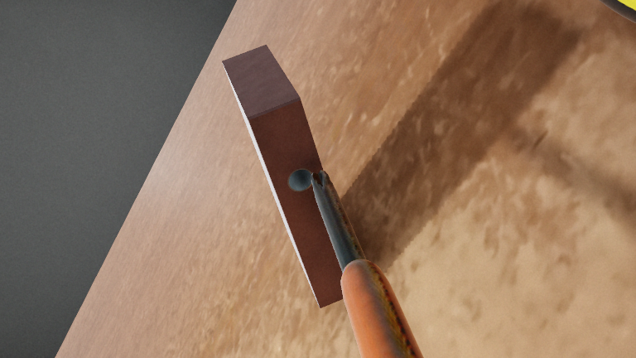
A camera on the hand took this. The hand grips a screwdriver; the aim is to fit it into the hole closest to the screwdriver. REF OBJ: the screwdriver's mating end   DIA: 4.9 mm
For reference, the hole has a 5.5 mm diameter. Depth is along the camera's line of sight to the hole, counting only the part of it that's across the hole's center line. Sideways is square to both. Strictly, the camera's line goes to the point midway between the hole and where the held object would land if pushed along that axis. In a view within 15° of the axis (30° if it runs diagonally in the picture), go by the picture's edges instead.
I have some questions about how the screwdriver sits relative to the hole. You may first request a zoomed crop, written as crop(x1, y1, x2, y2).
crop(250, 130, 410, 290)
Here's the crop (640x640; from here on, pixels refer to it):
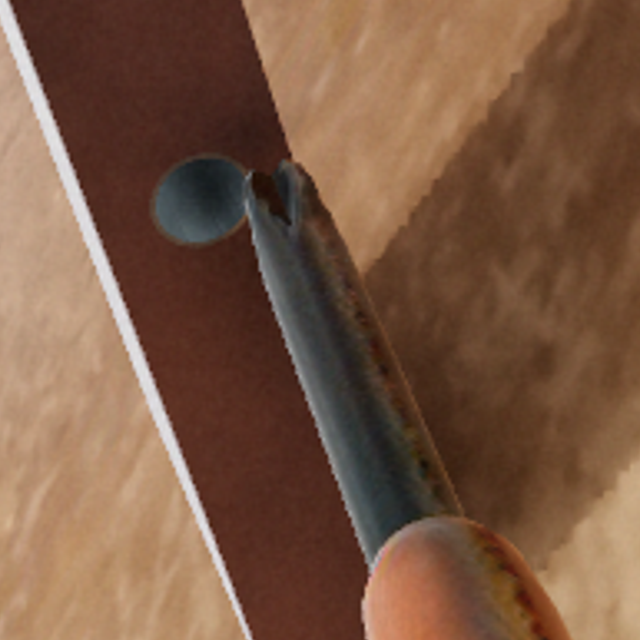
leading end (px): [273, 181]
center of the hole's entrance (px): [202, 200]
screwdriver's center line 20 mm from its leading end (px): [349, 370]
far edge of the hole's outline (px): [221, 235]
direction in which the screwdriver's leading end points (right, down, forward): [-0.19, -0.47, 0.86]
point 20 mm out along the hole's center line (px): [305, 401]
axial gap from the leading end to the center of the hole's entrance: 2.1 mm
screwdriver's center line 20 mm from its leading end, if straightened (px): [386, 383]
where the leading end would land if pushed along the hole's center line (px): [263, 163]
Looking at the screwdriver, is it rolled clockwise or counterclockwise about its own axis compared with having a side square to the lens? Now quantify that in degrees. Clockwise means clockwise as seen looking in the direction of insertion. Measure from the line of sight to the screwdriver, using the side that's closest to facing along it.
3° clockwise
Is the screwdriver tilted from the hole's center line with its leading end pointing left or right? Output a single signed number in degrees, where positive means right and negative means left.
4
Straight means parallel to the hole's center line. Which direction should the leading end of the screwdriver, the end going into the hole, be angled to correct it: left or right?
left
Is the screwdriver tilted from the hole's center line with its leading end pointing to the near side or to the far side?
far side
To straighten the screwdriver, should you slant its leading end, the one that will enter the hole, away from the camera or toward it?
toward
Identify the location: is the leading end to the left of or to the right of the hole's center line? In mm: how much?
4.0 mm right
